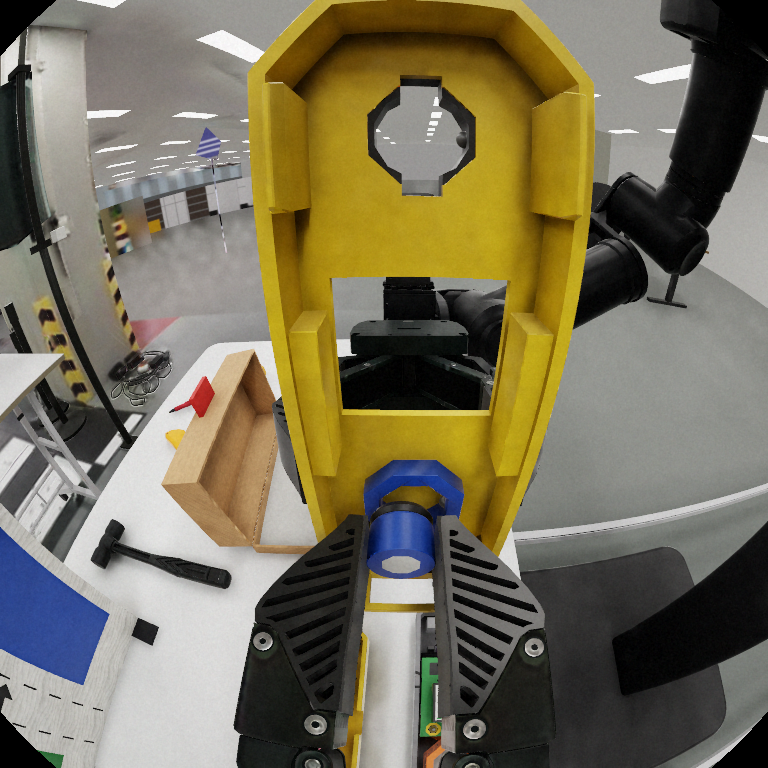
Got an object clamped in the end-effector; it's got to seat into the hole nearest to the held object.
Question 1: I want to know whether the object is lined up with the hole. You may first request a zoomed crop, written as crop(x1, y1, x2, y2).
crop(300, 430, 480, 610)
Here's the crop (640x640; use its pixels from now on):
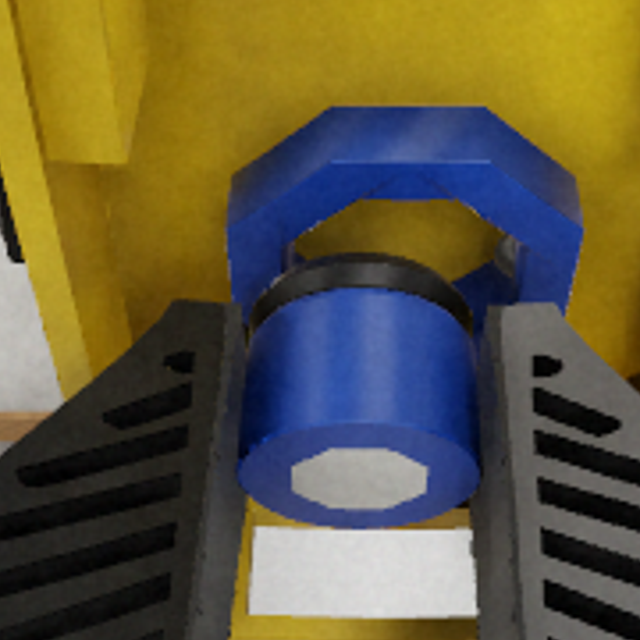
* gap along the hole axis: 5.5 mm
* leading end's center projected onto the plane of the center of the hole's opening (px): [361, 267]
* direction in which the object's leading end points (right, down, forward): [0.04, -0.54, 0.84]
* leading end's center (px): [361, 309]
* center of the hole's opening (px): [401, 280]
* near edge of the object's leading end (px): [358, 245]
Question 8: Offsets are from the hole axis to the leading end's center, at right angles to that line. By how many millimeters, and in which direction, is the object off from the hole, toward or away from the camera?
2.4 mm toward the camera
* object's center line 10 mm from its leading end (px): [360, 393]
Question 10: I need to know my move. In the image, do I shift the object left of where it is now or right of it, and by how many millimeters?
Right of it, 4.2 mm
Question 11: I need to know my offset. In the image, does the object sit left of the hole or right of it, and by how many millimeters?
Left of it, 4.2 mm
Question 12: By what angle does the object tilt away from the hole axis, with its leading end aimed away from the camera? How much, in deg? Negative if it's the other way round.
-1.6
